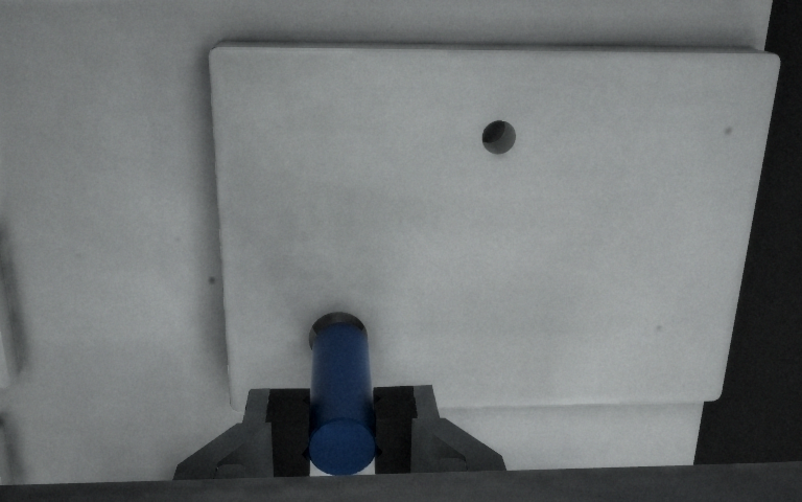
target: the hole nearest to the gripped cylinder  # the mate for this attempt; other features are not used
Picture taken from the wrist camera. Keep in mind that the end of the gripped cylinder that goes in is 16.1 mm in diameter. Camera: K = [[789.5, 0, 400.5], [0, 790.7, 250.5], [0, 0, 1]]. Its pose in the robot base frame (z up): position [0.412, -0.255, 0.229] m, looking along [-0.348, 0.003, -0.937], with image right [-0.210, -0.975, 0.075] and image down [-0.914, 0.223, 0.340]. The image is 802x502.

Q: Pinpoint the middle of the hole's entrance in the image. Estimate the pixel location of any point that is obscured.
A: (338, 338)

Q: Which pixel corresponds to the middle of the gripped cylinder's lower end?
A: (340, 346)

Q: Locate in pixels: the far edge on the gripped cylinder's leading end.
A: (340, 371)

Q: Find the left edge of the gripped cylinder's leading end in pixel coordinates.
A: (312, 347)

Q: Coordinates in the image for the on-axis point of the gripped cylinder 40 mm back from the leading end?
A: (341, 423)

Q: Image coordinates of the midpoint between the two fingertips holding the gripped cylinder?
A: (342, 408)

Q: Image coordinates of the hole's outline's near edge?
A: (338, 312)

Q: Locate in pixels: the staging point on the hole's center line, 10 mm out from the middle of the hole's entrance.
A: (338, 354)

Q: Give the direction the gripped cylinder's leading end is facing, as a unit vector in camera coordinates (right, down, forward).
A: [-0.07, -0.35, 0.93]

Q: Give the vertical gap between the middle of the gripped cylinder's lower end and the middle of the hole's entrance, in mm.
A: 1.4 mm

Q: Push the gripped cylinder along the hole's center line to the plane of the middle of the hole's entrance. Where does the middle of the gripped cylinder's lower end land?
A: (340, 344)

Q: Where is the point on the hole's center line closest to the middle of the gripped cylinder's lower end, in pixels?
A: (338, 341)

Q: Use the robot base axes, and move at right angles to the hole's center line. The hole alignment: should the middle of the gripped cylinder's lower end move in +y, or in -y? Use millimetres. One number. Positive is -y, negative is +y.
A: -0.2

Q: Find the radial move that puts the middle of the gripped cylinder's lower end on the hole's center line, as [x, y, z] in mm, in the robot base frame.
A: [1.9, 0.2, 0.0]

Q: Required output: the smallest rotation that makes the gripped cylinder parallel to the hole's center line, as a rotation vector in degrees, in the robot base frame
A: [0, 0, 0]

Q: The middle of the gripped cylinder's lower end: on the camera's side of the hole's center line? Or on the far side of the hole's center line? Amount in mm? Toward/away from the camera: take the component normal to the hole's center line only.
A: Far side, 1.8 mm

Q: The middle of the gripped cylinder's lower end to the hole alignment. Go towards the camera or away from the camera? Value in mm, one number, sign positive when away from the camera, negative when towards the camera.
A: -1.8
